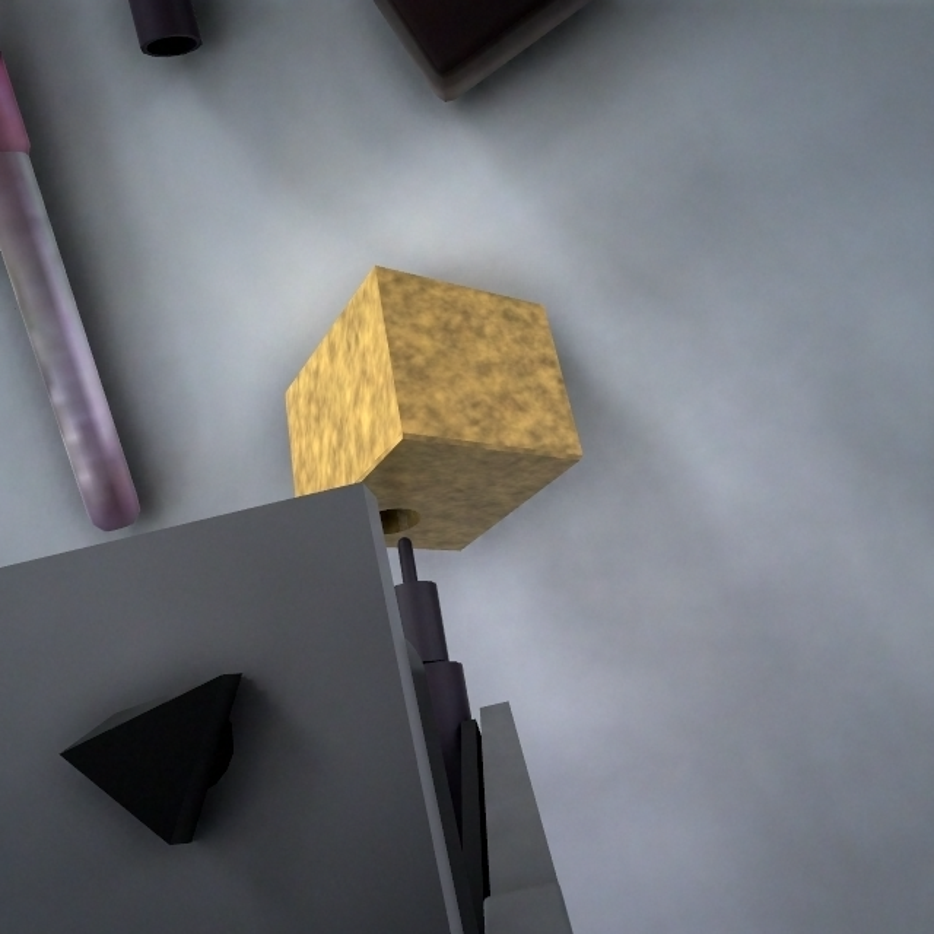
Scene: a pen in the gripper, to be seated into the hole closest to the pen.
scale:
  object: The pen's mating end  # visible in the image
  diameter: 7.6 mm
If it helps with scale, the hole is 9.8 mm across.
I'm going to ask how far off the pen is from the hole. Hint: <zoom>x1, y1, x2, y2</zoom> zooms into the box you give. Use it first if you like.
<zoom>260, 450, 490, 680</zoom>
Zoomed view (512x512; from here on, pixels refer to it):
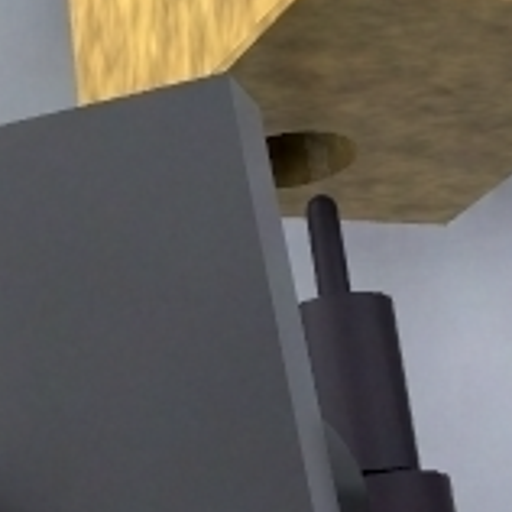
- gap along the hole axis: 2.9 mm
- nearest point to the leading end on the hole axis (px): (294, 199)
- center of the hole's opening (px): (288, 161)
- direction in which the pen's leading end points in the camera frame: [-0.17, -0.90, 0.40]
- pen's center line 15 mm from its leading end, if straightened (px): (351, 405)

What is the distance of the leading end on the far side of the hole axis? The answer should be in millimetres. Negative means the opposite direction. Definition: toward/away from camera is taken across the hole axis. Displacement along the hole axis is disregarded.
0.1
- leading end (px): (319, 195)

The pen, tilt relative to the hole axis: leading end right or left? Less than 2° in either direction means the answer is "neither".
neither

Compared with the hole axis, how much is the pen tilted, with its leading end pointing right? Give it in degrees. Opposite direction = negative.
0
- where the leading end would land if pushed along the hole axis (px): (313, 157)

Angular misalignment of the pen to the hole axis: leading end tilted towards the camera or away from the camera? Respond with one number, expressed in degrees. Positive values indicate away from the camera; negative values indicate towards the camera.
-2

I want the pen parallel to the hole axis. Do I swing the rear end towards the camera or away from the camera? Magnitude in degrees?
towards, 2°
